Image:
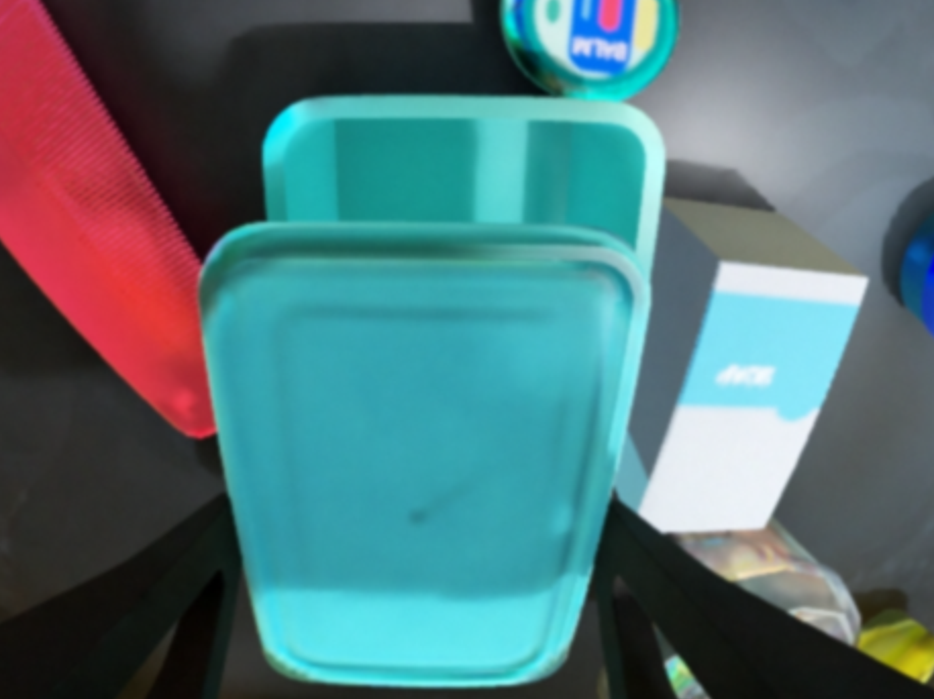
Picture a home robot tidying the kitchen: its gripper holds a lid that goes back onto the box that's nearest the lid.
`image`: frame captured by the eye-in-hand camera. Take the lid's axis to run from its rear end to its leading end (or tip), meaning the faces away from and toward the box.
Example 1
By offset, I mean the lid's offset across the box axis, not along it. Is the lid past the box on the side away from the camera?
Yes
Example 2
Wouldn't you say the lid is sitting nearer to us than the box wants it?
No
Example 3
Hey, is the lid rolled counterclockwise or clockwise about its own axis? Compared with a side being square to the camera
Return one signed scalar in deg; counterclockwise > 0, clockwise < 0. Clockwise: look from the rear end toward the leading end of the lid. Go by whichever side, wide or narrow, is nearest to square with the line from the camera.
-1
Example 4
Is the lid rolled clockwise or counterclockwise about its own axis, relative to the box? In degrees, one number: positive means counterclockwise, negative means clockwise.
0
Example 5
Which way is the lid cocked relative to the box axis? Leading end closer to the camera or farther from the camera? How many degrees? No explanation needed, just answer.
1° farther
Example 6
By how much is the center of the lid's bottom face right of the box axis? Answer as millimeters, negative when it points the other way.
-9
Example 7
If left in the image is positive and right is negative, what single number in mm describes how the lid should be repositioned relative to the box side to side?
-9 mm
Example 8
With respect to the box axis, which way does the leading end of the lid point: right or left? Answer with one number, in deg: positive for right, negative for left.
0
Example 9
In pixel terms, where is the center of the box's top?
(460, 386)
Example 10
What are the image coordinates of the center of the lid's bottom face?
(419, 504)
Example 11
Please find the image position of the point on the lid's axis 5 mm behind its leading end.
(419, 522)
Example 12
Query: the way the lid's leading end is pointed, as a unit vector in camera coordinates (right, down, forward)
[0.03, -0.41, 0.91]
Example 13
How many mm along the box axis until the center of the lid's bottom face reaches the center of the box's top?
15 mm
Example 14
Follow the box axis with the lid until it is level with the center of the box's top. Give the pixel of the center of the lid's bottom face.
(419, 454)
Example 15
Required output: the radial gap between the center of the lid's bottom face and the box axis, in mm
18
